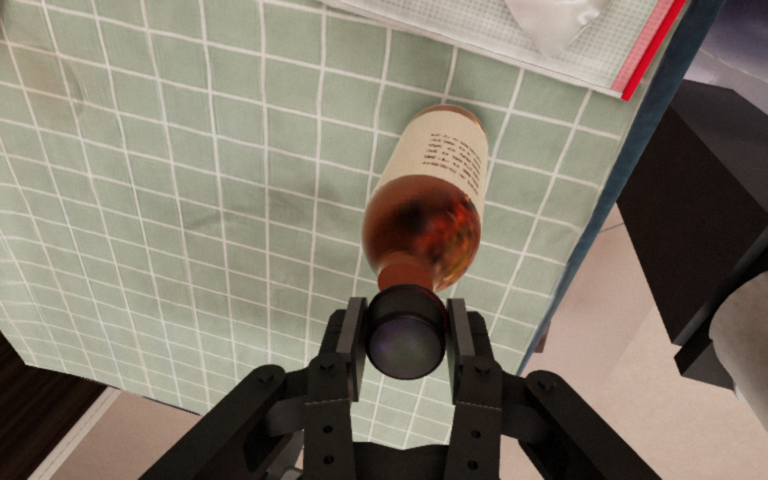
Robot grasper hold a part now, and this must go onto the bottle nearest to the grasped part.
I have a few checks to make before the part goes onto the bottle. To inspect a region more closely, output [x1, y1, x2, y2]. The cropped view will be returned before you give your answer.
[330, 210, 500, 380]
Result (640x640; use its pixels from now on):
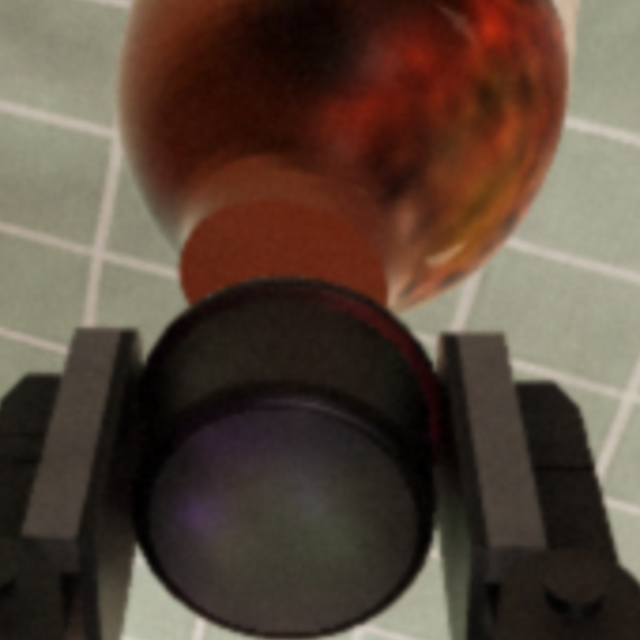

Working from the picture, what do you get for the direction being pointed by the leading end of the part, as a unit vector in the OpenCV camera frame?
[0.08, -0.37, 0.93]

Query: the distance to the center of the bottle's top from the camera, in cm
21.0 cm

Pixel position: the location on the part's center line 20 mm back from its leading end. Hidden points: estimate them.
[281, 518]

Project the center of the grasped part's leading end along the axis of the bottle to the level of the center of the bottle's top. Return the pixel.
[325, 270]

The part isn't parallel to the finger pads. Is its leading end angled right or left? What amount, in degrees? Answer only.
right, 1.1 deg

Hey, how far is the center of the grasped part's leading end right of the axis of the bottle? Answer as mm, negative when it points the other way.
5

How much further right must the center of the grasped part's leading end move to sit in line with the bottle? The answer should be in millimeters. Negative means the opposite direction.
-5

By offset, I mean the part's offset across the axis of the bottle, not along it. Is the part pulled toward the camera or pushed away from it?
pulled

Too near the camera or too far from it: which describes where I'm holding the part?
Too near the camera.

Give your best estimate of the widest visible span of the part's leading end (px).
306 px

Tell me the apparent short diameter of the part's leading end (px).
262 px

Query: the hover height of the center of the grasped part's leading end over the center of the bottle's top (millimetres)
24 mm

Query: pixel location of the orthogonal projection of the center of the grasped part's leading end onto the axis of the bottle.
[242, 425]

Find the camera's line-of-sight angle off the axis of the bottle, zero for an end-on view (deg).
41.5 deg

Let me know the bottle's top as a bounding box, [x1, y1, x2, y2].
[177, 199, 388, 365]

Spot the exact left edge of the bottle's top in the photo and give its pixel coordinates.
[178, 256]

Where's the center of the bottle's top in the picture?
[282, 284]

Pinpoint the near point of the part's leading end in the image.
[322, 278]

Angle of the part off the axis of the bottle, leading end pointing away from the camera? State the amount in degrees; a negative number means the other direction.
14.4

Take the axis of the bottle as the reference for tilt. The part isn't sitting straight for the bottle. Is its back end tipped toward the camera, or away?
Toward

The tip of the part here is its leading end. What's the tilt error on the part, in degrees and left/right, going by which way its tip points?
5.2° left

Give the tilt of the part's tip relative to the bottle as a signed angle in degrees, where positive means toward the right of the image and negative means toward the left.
-5.2°

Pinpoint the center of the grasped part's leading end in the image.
[289, 411]

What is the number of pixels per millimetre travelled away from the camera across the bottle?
6.1

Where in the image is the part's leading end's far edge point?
[258, 535]

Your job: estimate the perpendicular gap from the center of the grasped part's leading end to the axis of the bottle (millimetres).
6 mm
